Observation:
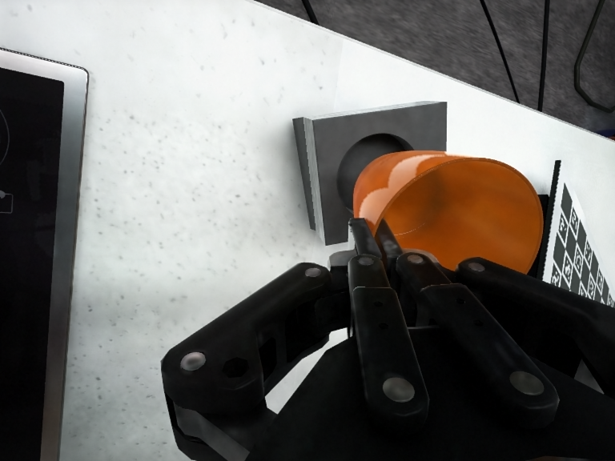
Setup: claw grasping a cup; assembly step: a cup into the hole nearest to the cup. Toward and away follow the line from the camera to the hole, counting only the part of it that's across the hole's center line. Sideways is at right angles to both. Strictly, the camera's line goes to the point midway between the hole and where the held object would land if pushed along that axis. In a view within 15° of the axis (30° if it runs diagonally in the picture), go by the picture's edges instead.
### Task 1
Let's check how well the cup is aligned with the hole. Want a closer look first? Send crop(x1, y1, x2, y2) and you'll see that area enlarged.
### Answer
crop(240, 80, 510, 350)
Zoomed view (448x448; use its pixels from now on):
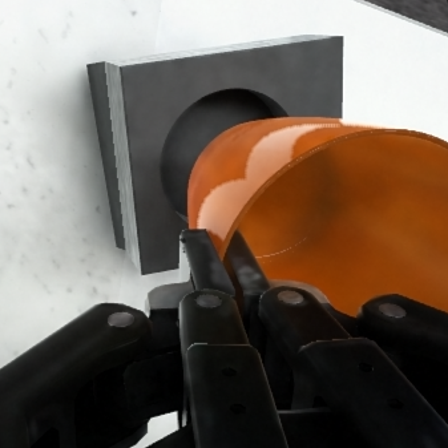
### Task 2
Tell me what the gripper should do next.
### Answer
Swing the cup's back end 4 degrees toward the top of the picture, pivoting on its leading end. Move the cup 3.5 mm toward the top of the picture. Then slide it straight in.
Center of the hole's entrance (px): (231, 163)
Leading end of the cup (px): (252, 186)
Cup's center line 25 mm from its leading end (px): (278, 209)
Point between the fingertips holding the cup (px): (206, 262)
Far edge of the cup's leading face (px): (302, 216)
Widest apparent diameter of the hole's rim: 150 px
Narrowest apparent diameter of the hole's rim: 133 px
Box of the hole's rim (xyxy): [160, 88, 299, 232]
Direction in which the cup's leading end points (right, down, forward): [-0.15, -0.39, 0.91]
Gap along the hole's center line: 26.6 mm
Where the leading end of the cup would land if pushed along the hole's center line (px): (226, 171)
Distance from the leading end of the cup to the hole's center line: 3.5 mm
